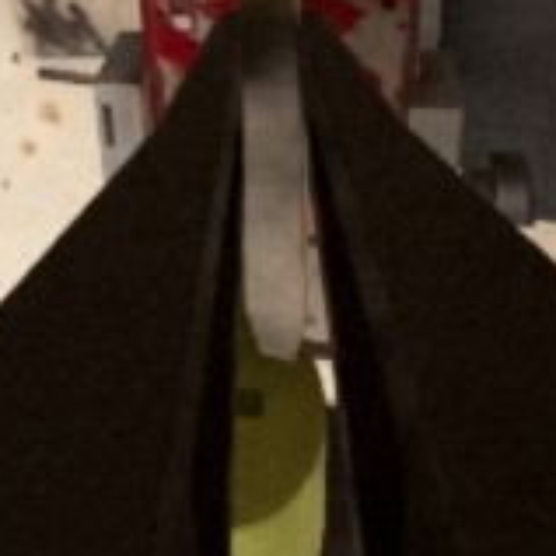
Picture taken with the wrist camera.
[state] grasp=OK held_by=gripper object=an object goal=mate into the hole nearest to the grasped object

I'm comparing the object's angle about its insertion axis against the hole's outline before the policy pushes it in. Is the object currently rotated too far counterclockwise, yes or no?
No.
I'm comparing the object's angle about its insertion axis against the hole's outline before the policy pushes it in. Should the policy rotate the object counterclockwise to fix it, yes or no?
Yes.
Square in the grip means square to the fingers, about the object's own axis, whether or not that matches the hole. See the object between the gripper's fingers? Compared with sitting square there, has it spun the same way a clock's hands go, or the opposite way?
It has spun the same way as a clock's hands, by 14°.
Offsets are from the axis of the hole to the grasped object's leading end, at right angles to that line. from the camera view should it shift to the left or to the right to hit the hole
to the left
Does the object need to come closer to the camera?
Yes.
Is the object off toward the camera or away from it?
away
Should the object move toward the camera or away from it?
toward
